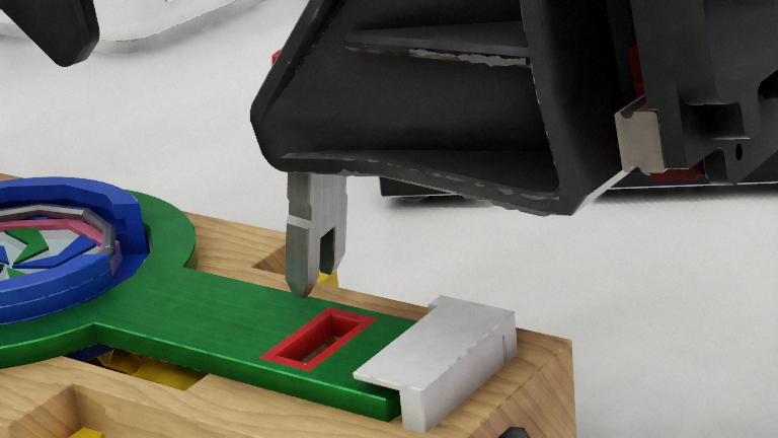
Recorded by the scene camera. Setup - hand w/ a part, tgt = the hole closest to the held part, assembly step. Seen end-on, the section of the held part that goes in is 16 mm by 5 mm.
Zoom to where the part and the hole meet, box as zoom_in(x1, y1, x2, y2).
zoom_in(190, 128, 500, 438)
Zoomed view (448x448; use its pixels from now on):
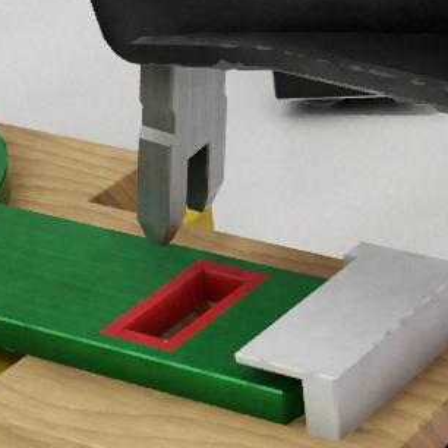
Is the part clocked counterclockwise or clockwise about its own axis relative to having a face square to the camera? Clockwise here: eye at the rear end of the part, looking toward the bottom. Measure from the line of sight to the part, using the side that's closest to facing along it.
Clockwise
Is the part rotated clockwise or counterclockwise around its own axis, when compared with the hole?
Counterclockwise
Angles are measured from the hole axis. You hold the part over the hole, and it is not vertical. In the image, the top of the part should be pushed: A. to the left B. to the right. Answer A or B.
A
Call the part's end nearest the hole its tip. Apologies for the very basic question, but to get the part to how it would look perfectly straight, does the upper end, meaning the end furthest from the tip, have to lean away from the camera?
Yes
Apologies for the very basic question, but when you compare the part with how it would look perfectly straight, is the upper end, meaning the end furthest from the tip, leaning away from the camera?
No
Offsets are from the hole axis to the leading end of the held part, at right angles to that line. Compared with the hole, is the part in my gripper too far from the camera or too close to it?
It's too far from the camera.
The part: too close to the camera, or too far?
Too far
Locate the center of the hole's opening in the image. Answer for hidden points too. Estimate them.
(186, 303)
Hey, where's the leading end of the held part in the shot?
(180, 224)
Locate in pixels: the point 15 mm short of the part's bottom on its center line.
(183, 128)
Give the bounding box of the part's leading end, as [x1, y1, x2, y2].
[143, 199, 216, 251]
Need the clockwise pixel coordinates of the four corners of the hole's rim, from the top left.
(127, 327), (204, 271), (243, 280), (167, 337)
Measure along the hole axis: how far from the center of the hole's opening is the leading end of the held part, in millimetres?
6.1 mm
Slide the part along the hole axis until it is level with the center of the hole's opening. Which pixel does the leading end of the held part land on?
(184, 264)
